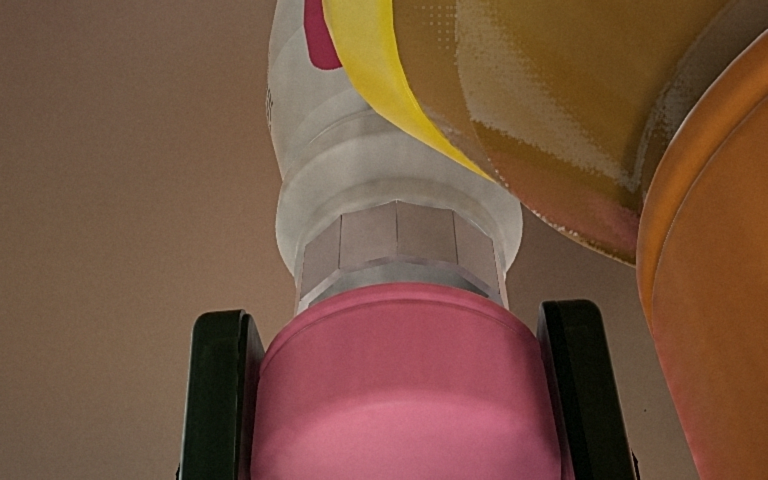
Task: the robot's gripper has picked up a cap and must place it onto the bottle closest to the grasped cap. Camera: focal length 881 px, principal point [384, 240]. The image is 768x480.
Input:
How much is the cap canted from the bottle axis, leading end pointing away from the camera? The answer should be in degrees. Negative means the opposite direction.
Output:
1
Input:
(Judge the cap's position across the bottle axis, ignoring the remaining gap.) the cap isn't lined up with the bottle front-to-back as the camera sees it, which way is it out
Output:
forward, toward the camera
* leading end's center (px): [403, 382]
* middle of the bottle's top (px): [401, 336]
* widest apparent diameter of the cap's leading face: 289 px
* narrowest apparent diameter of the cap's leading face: 191 px
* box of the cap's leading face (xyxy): [258, 276, 547, 468]
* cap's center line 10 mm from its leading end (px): [405, 442]
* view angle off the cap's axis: 49°
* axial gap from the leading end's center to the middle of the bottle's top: 14.0 mm
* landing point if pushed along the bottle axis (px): [401, 309]
